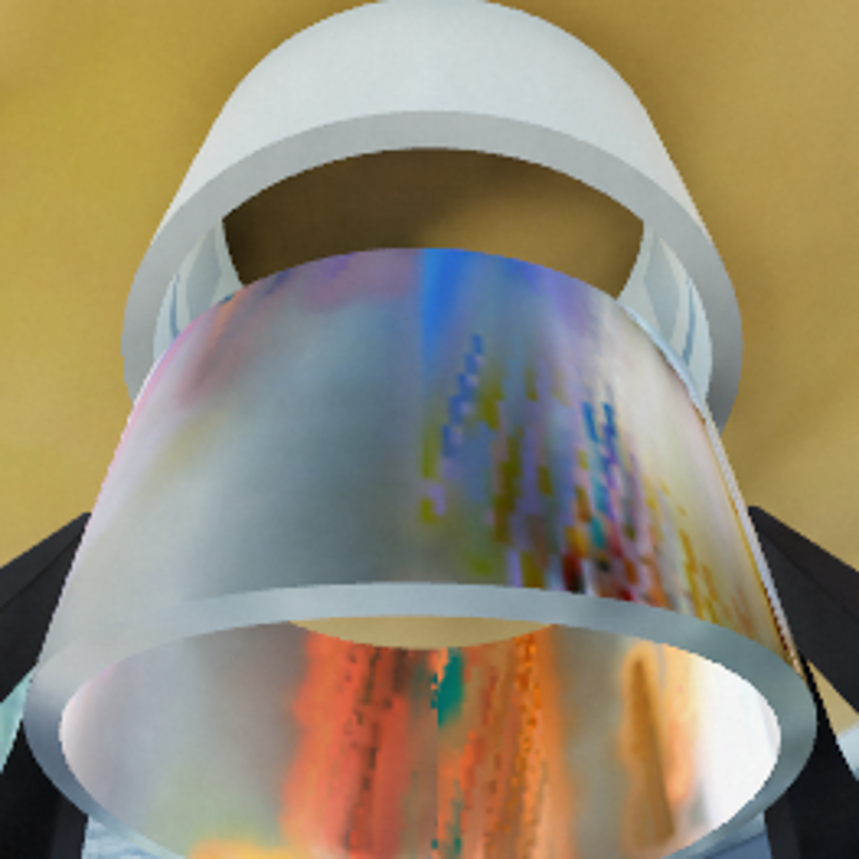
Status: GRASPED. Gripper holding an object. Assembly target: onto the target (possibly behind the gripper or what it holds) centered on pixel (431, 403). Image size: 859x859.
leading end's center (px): (421, 503)
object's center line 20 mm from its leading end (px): (420, 616)
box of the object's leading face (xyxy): [129, 248, 712, 660]
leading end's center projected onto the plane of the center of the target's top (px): (421, 478)
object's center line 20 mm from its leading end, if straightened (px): (419, 619)
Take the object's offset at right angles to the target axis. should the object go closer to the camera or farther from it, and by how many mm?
closer to the camera, 15.1 mm
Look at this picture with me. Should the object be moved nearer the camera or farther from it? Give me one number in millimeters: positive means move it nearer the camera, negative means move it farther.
+15.1 mm
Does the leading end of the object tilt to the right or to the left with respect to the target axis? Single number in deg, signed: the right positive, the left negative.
0
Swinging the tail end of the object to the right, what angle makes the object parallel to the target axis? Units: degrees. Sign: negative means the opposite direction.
0
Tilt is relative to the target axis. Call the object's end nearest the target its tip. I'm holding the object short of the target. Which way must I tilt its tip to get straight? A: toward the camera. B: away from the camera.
A
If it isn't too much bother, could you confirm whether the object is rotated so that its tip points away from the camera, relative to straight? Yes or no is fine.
Yes
